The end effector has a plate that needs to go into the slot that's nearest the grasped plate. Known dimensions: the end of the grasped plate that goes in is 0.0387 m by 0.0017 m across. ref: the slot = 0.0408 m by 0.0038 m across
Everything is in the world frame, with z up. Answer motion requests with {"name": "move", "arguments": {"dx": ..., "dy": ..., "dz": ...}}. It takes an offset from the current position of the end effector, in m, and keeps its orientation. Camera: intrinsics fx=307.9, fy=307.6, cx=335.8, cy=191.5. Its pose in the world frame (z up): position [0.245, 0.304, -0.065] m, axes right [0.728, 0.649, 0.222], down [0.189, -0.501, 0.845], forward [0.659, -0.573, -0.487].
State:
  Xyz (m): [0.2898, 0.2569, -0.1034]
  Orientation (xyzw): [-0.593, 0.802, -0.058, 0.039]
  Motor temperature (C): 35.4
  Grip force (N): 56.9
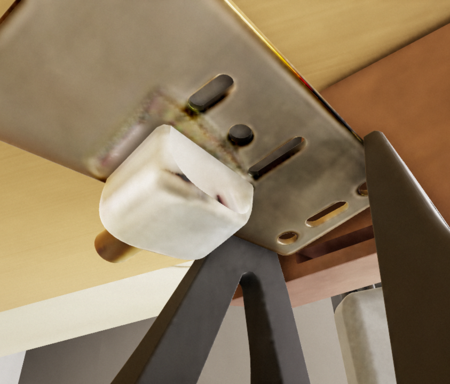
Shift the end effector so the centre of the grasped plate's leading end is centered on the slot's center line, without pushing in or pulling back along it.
{"name": "move", "arguments": {"dx": 0.0004, "dy": 0.0009, "dz": 0.0021}}
